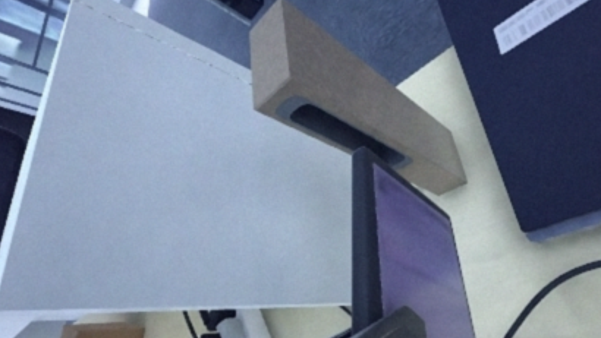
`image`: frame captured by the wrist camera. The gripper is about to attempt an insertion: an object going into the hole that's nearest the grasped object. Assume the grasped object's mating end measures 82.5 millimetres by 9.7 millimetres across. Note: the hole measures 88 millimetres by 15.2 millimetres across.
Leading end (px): [405, 185]
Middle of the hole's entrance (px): [355, 140]
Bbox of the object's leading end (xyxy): [351, 142, 449, 218]
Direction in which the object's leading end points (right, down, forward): [-0.01, -0.80, 0.60]
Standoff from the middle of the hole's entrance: 30.6 mm
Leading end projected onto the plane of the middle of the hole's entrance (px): [394, 139]
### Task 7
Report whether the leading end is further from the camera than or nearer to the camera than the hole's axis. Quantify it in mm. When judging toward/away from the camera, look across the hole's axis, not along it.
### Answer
Further, 8.5 mm
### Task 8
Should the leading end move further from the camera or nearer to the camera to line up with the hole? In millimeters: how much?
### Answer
Nearer, 8.5 mm
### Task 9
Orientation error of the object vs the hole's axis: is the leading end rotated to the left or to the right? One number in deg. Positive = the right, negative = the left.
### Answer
6
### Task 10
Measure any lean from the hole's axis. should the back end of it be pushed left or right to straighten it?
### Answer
right
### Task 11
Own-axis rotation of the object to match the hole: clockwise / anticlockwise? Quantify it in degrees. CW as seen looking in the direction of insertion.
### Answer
0 deg
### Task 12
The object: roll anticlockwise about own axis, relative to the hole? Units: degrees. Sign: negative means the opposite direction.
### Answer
0
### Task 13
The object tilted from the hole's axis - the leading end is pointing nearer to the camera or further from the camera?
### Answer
Further
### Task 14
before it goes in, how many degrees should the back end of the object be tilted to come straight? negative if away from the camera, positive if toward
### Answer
-15°
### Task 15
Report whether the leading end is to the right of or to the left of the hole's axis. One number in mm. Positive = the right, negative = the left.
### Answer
22.0
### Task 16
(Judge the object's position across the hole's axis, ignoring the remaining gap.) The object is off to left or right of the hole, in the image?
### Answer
Right
